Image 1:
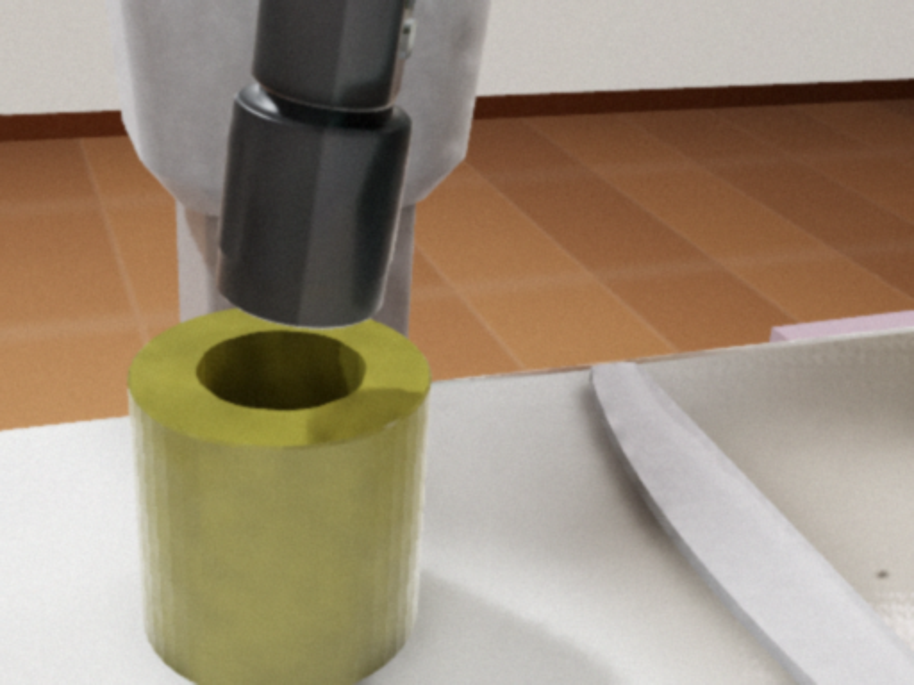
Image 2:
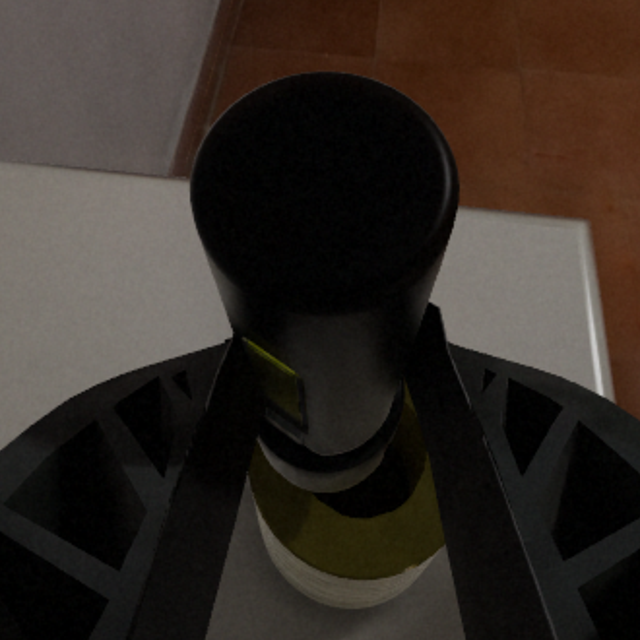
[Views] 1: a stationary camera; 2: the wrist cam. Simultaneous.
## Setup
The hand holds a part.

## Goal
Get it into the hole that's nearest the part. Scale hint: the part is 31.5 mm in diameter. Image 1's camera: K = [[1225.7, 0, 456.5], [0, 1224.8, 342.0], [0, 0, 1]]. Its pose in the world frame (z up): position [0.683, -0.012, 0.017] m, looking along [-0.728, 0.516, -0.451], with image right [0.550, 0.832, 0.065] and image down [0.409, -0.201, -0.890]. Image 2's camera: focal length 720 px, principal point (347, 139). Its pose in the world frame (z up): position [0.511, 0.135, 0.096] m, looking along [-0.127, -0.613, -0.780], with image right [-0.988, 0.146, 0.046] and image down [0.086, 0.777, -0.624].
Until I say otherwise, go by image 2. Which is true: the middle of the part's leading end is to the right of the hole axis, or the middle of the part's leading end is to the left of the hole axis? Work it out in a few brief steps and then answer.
Leading end at (325, 421), hole at (362, 447)
Gap along the axis ≈ 20.5 mm
Pushed straight in, it lands at (324, 447)
Its miss has a component of 37.5 px to the left
Scale that way ≈ 3.88 px/mm
Offset = 37.5 / 3.88 = 9.7 mm
=> Left
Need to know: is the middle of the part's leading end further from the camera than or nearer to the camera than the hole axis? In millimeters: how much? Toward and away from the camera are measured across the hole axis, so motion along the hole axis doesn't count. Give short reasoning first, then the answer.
Image 2: leading end at (325, 421), hole at (362, 447)
Image 1: leading end at (299, 293), hole at (282, 368)
Let g be the gap along the axis, d the offset away from image 2's camera, and s the offset to the right in image 2
s ≈ -9.7 mm
In image 2 it looks 3.4 mm out along the axis: 0.28 g + 0.96 d + 0.08 s = 3.4
In image 1 it looks 13.6 mm out along the axis: 0.88 g - 0.08 d + 0.47 s = 13.6
Solving: g = 20.5 mm, d = -1.6 mm
=> Nearer, 1.6 mm
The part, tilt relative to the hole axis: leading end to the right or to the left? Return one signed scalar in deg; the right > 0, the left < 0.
0
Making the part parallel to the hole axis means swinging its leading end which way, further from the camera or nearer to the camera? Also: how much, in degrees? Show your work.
If it were straight, the part would be seen about 17° from end-on
It's seen about 11° from end-on
Its back end leans 17 - 11 = 6° nearer to the camera, so its leading end points further from the camera
=> Nearer, 6°
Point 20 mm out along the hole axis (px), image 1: (282, 275)
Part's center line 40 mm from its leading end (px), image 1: (329, 79)
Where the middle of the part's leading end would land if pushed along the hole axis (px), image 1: (298, 391)
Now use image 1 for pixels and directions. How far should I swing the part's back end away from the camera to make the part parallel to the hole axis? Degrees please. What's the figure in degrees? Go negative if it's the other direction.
-1
